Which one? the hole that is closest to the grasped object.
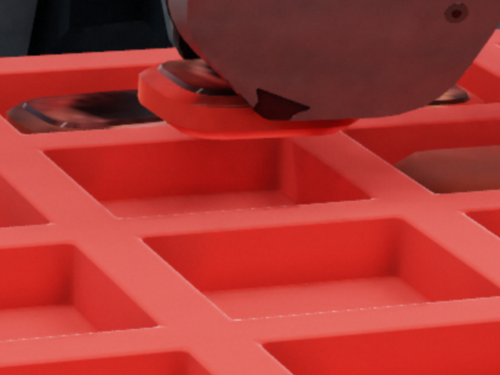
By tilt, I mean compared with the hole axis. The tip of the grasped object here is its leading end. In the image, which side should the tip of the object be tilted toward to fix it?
Right
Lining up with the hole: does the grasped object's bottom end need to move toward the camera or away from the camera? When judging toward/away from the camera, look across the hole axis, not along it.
Toward
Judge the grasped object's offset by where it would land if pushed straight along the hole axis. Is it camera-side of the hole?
No.
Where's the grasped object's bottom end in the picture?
(247, 120)
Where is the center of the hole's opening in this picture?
(204, 172)
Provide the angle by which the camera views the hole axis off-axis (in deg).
75°
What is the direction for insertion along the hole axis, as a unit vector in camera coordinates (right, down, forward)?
[-0.03, 0.96, 0.28]
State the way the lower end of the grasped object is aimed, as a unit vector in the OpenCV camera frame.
[-0.07, 0.95, 0.29]
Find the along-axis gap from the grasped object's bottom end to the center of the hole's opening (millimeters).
9.8 mm
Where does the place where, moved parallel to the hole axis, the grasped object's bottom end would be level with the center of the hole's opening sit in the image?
(245, 169)
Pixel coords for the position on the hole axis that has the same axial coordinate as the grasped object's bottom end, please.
(205, 123)
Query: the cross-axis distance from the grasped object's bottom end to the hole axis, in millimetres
8.9 mm
